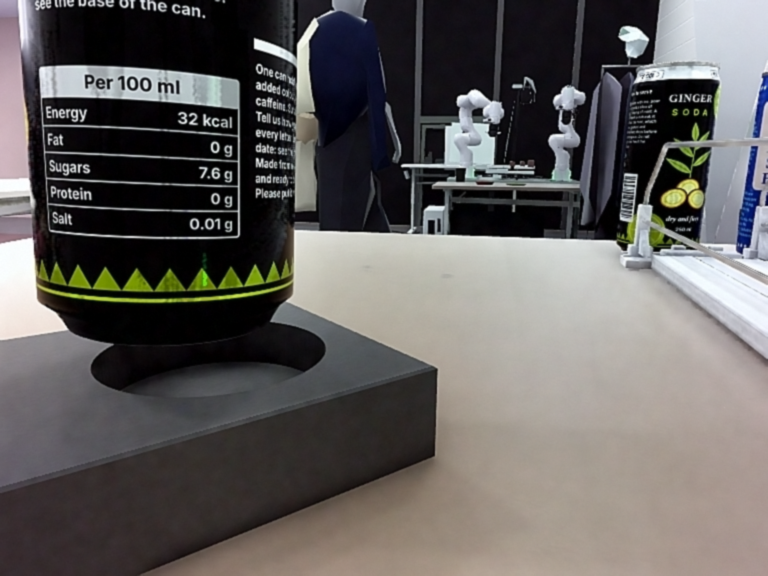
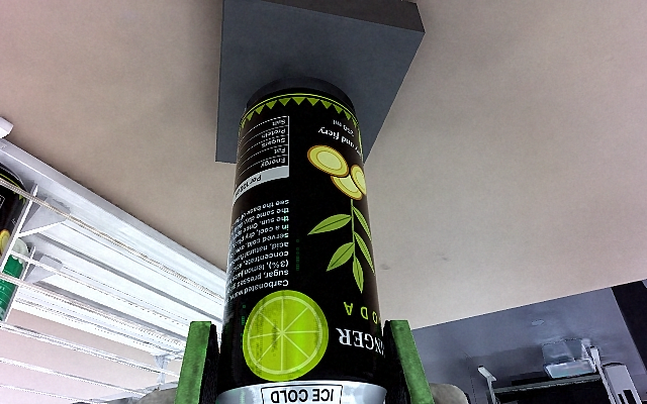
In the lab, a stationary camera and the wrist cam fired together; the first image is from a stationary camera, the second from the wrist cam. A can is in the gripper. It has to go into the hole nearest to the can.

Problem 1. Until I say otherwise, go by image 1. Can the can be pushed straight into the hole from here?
No. Swing the can's back end 3° left, pivoting on its leading end. Shift the can 9.0 mm right and 5.4 mm to the far side. Then guide it straight in.
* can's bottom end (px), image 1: (174, 320)
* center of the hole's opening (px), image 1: (214, 351)
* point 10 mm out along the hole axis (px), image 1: (212, 315)
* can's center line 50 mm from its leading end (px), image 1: (170, 108)
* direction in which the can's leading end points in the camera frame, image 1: [-0.04, 0.98, 0.18]
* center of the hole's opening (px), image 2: (300, 121)
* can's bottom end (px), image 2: (299, 121)
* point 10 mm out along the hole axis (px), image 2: (300, 135)
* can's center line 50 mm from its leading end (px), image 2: (300, 208)
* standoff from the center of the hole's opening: 10.8 mm
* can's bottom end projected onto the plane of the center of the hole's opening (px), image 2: (299, 106)
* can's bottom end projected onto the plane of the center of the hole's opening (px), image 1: (178, 362)
